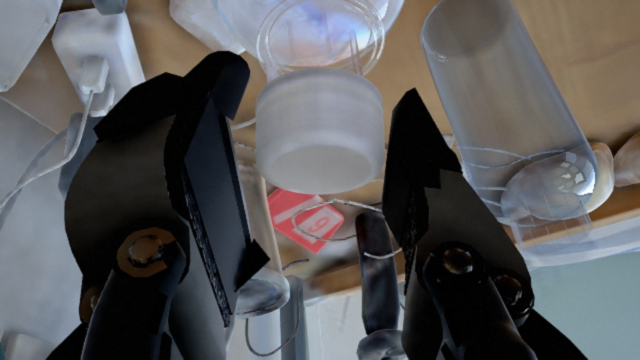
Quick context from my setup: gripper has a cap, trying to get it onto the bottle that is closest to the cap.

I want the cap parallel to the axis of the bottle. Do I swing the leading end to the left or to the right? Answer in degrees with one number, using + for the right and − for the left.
-5

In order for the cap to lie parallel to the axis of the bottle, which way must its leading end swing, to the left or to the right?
Left

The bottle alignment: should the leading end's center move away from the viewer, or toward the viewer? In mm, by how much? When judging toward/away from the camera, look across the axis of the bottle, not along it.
Away, 0.1 mm

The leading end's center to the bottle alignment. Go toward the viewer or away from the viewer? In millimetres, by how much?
Away, 0.1 mm

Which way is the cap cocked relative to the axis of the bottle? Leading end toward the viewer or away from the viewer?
Toward

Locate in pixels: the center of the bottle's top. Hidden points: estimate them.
(316, 88)

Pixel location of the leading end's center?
(319, 105)

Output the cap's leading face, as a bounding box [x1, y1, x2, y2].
[255, 66, 382, 137]

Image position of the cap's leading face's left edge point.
(256, 108)

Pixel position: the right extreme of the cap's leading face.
(382, 102)

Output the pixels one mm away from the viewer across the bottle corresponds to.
3.0

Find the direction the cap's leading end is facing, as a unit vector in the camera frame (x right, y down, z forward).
[-0.02, -0.90, 0.44]

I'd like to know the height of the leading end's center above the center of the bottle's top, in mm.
5.8 mm

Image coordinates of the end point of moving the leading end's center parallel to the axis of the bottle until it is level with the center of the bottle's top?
(316, 88)

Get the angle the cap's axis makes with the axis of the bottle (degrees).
11°
